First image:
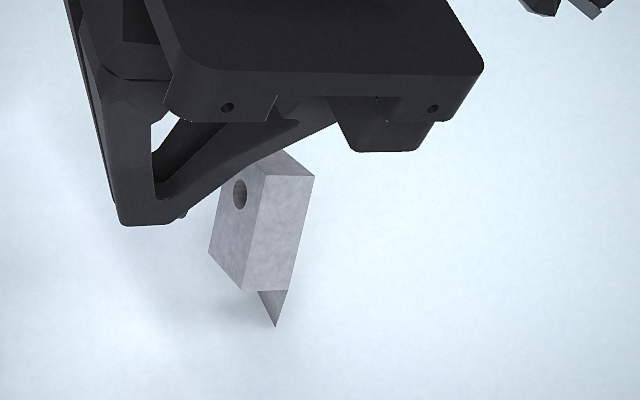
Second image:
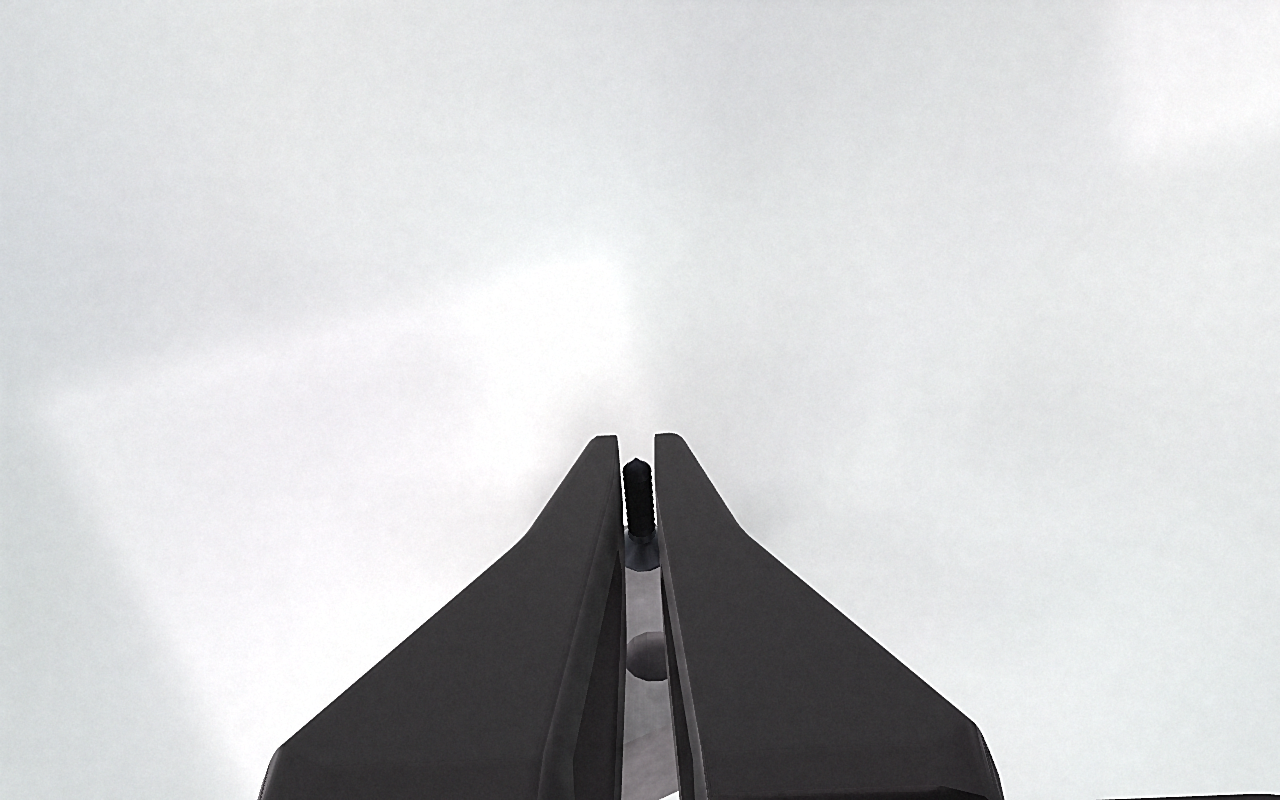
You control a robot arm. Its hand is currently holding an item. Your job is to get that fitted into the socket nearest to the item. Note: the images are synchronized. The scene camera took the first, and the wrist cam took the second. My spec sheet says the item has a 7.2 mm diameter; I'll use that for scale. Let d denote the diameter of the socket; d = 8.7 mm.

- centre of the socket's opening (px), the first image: [239, 194]
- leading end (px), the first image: [181, 206]
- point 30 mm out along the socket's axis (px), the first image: [140, 193]
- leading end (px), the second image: [643, 549]
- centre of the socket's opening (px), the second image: [654, 655]
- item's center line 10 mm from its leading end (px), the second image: [639, 502]
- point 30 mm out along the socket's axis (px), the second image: [647, 497]
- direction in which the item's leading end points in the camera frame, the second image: [0.05, 0.66, 0.75]
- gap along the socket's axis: 16.7 mm
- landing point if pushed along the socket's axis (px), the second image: [647, 632]
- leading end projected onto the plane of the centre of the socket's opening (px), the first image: [235, 206]
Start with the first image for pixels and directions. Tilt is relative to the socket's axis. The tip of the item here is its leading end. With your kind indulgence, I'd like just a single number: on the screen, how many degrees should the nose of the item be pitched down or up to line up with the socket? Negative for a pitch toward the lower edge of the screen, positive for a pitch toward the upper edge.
+4.8°
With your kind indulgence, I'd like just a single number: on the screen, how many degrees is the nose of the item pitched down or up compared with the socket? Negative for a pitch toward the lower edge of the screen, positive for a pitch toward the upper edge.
-4.8°
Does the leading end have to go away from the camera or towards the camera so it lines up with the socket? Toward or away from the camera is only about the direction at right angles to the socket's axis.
towards
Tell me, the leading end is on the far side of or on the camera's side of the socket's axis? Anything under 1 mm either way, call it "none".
far side
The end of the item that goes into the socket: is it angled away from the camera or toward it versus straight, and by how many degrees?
Away from the camera, 7.3°
